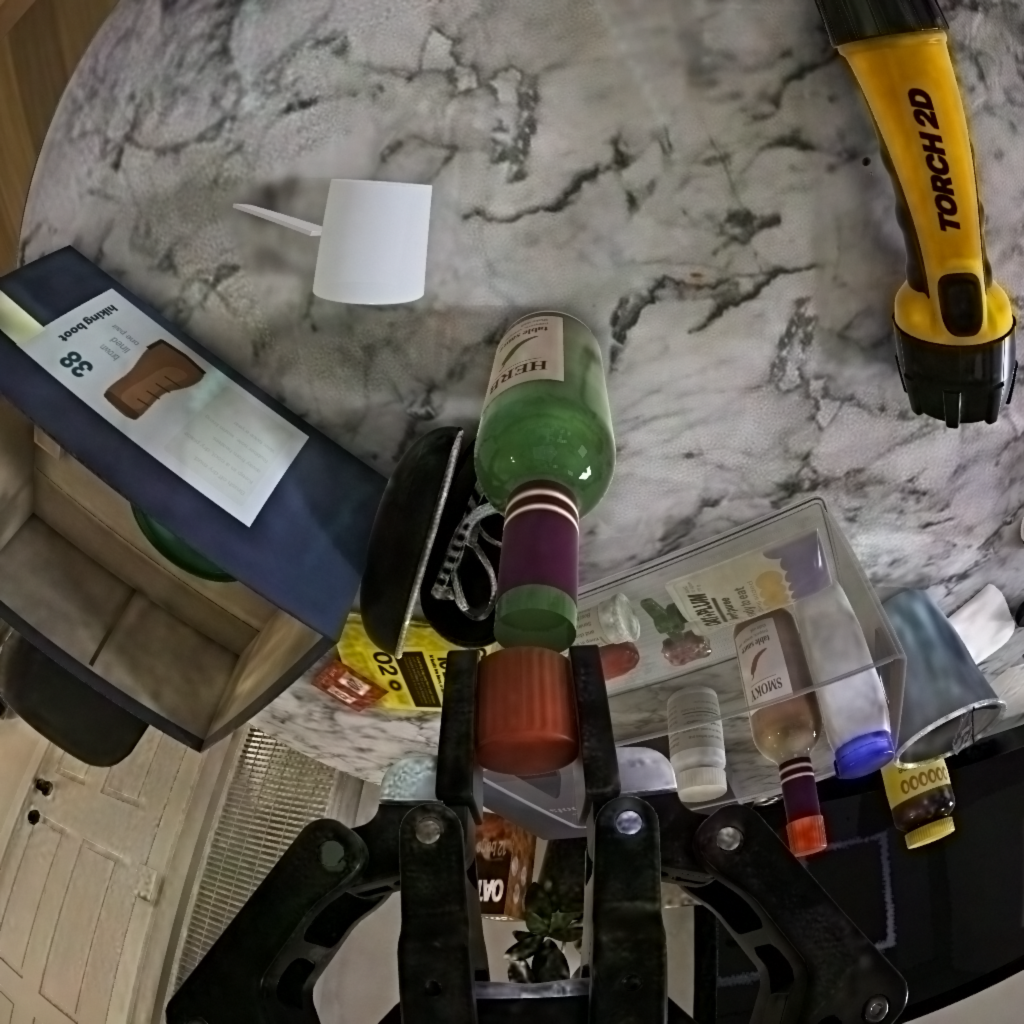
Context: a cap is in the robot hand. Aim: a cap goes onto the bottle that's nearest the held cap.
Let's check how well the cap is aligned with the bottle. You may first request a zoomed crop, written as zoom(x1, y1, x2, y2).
zoom(420, 590, 650, 820)
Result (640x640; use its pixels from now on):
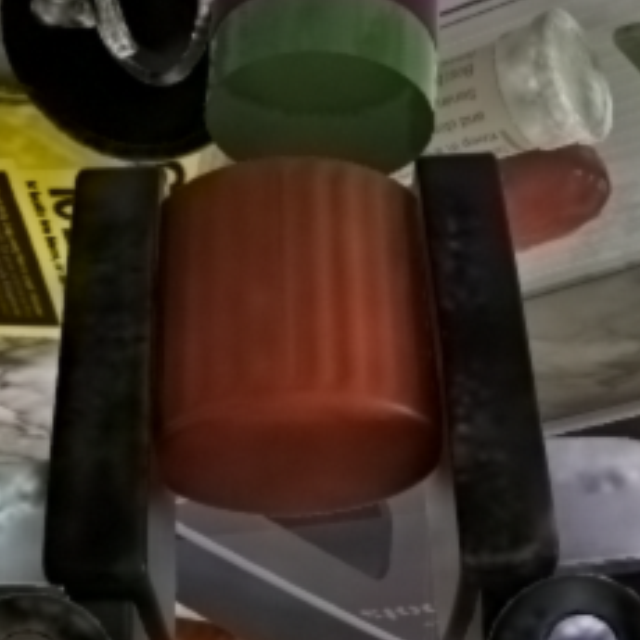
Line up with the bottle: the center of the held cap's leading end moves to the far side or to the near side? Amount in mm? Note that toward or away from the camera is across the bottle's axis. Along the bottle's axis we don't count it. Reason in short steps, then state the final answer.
Leading end at [287, 234], bottle at [319, 123]
Gap along the axis ≈ 10.8 mm
Pushed straight on, it lands at [295, 133]
Its miss has a component of 10.6 px to the far side
Scale that way ≈ 6.51 px/mm
Offset = 10.6 / 6.51 = 1.6 mm
=> 1.6 mm to the near side
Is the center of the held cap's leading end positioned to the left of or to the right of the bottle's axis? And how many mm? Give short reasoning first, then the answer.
Leading end at [287, 234], bottle at [319, 123]
Gap along the axis ≈ 10.8 mm
Pushed straight on, it lands at [295, 133]
Its miss has a component of 22.7 px left
Scale that way ≈ 11.21 px/mm
Offset = 22.7 / 11.21 = 2.0 mm
=> 2.0 mm left
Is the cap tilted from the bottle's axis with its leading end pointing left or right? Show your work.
Leading end at [287, 234]
20 mm back along its center line: [294, 446]
If it were straight, that would be at [270, 446]
The difference has a component of 23.8 px right
At about 12.93 px/mm, that's 23.8 / 12.93 = 1.8 mm
Its tail end leans asin(1.8 / 20) = 5° that way, so its leading end points left
=> left
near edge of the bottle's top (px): [324, 51]
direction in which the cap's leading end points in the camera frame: [-0.01, -0.65, 0.76]
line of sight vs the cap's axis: 58 degrees
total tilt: 5 degrees
